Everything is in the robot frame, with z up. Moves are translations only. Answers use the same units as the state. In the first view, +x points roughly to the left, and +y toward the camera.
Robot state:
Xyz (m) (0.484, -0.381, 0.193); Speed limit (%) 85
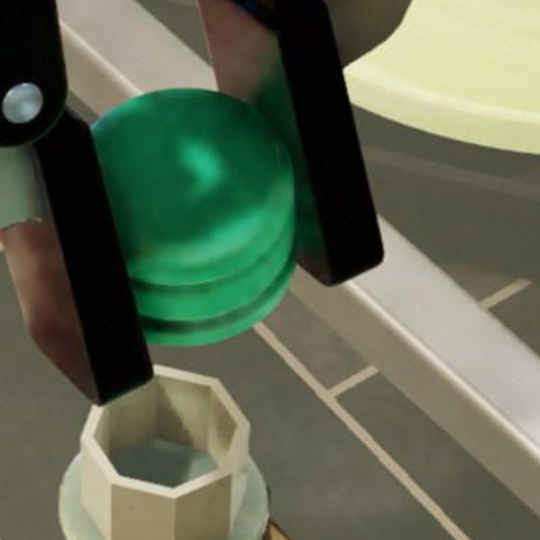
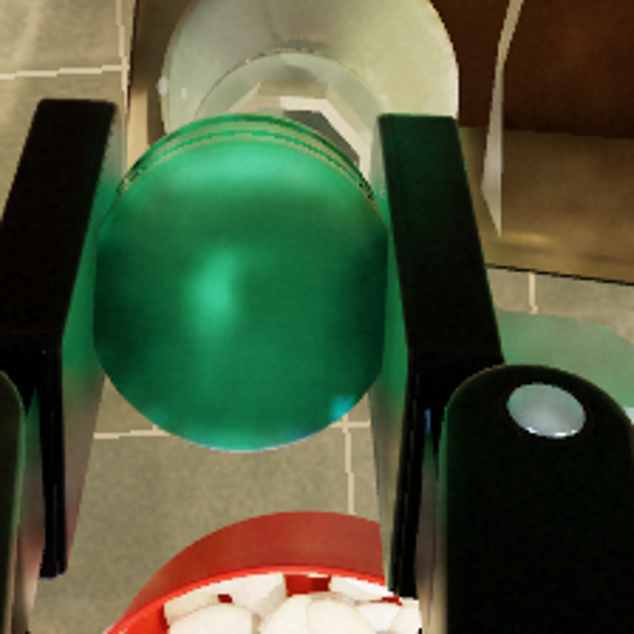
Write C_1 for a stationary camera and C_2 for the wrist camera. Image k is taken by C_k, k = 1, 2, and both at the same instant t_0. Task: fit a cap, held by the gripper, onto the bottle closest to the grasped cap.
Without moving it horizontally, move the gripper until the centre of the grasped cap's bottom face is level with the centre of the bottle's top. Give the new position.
(0.484, -0.381, 0.161)

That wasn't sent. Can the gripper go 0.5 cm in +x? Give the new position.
(0.489, -0.381, 0.193)
